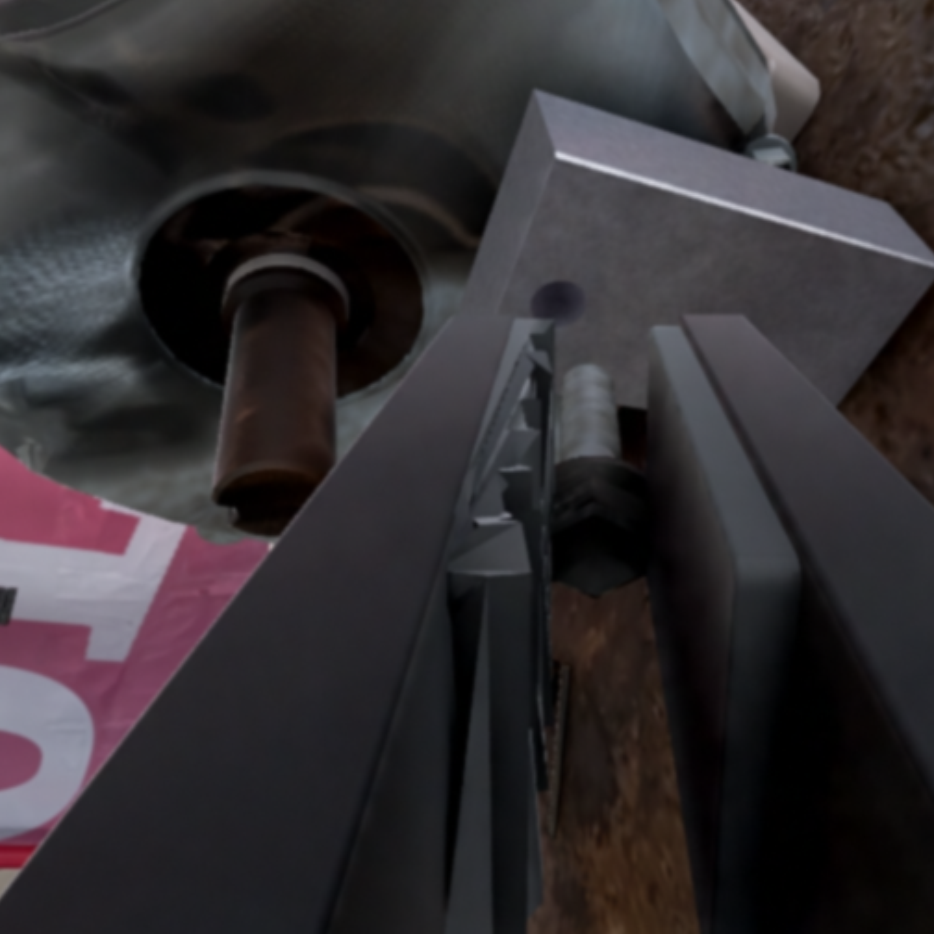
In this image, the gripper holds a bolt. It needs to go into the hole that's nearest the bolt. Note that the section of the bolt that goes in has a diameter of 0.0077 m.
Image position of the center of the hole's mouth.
(558, 305)
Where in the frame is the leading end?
(587, 388)
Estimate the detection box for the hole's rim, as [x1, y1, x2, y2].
[529, 280, 587, 327]
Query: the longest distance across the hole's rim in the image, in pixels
58
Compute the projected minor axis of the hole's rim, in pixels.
46
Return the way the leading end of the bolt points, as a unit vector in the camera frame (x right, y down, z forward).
[-0.02, -0.48, 0.88]
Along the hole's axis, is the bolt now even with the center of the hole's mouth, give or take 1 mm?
No
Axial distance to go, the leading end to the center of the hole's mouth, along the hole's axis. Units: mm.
20.9 mm
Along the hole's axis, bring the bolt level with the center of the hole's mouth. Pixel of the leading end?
(563, 303)
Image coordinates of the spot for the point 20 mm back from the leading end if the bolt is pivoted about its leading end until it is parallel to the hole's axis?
(616, 494)
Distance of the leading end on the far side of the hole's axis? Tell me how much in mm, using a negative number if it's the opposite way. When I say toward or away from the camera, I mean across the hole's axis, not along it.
-0.1
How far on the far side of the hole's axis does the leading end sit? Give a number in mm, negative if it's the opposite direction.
-0.1
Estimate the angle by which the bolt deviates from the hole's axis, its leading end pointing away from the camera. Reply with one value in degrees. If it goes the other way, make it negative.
+16.9
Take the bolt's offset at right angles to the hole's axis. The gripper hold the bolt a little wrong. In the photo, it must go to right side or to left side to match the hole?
Left side
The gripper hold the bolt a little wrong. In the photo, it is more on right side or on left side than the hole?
Right side
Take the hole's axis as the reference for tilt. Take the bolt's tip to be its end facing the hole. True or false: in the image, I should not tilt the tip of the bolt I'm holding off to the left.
False
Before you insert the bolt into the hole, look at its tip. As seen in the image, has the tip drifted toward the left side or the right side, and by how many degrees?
The right side, 6.2 degrees
